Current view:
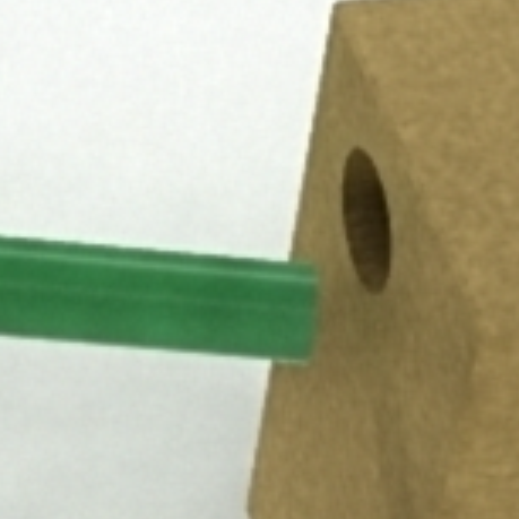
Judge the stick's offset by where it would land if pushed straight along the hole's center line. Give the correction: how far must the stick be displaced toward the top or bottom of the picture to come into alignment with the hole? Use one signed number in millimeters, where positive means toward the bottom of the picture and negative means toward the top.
-7 mm
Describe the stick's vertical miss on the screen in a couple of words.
Too far down
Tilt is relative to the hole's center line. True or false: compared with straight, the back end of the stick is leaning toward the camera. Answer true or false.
false
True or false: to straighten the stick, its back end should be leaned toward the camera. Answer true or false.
true
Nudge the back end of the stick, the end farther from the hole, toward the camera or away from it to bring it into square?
Toward the camera
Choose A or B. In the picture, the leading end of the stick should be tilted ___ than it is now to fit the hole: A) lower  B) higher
B
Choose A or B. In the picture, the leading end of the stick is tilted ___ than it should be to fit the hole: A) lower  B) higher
A
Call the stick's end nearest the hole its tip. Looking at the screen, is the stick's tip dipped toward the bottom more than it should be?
Yes
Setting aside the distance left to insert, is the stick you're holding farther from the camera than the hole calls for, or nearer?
Farther
